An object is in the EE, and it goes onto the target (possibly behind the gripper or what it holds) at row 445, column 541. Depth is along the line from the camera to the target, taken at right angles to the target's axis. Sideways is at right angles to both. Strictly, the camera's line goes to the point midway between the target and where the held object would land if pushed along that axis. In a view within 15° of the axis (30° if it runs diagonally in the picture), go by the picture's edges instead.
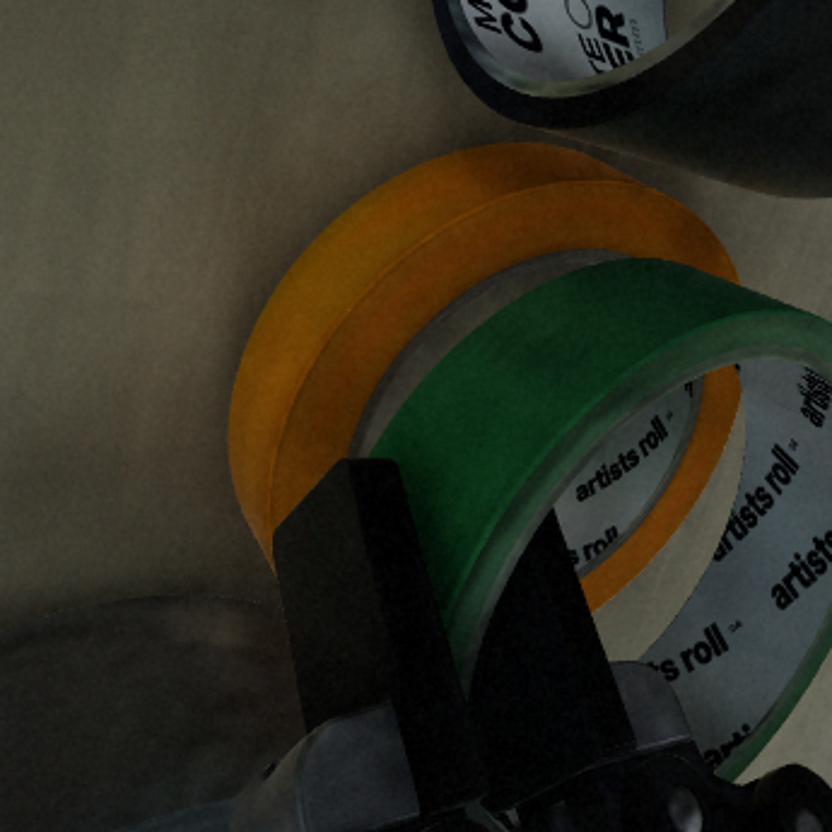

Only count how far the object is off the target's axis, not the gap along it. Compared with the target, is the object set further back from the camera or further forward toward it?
Further forward
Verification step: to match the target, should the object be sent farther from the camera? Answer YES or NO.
YES
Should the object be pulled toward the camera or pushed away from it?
pushed
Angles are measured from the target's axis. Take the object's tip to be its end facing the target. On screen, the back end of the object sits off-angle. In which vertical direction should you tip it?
Down
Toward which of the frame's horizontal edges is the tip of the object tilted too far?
Toward the bottom edge
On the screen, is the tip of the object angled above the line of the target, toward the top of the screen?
No
